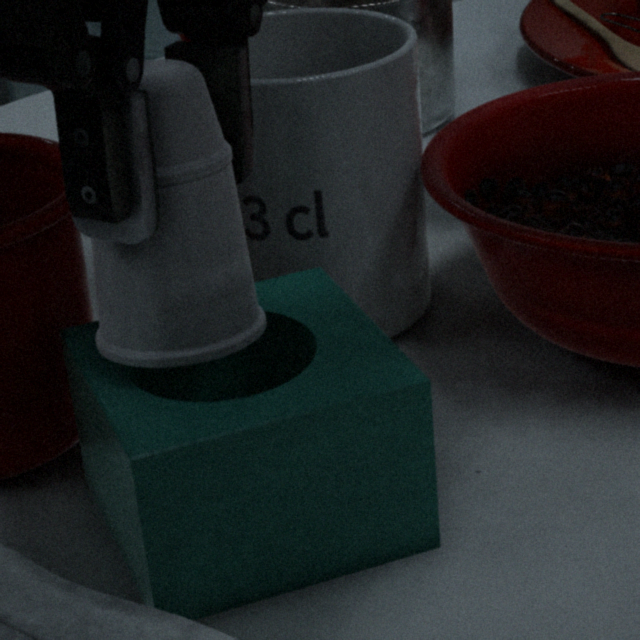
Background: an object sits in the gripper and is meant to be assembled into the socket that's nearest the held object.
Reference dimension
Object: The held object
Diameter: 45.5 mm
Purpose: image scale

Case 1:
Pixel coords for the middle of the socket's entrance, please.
[220, 353]
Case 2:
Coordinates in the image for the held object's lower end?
[181, 334]
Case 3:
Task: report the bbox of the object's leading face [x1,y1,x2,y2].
[96, 303, 266, 368]
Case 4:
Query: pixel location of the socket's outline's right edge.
[316, 340]
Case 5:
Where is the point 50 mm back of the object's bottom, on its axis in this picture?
[156, 153]
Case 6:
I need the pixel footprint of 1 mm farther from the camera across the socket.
1.8
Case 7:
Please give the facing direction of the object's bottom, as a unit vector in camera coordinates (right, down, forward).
[0.10, 0.93, 0.36]
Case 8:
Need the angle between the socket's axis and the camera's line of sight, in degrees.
62 degrees
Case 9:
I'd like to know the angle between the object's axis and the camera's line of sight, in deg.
69 degrees
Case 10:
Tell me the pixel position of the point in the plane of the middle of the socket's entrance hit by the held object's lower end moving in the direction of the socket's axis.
[183, 348]
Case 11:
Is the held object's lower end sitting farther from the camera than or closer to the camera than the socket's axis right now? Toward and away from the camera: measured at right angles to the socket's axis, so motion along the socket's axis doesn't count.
Farther
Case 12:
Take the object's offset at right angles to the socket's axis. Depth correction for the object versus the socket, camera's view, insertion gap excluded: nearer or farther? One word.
nearer
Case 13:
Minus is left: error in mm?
-9.6 mm
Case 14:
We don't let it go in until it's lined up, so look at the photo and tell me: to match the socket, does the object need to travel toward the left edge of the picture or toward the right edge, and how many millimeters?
Toward the right edge, 9.6 mm
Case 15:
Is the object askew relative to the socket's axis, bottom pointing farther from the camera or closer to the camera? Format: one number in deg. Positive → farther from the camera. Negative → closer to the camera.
-6
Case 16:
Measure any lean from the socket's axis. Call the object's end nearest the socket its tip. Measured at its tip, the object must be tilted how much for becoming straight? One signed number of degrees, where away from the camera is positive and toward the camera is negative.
+6°
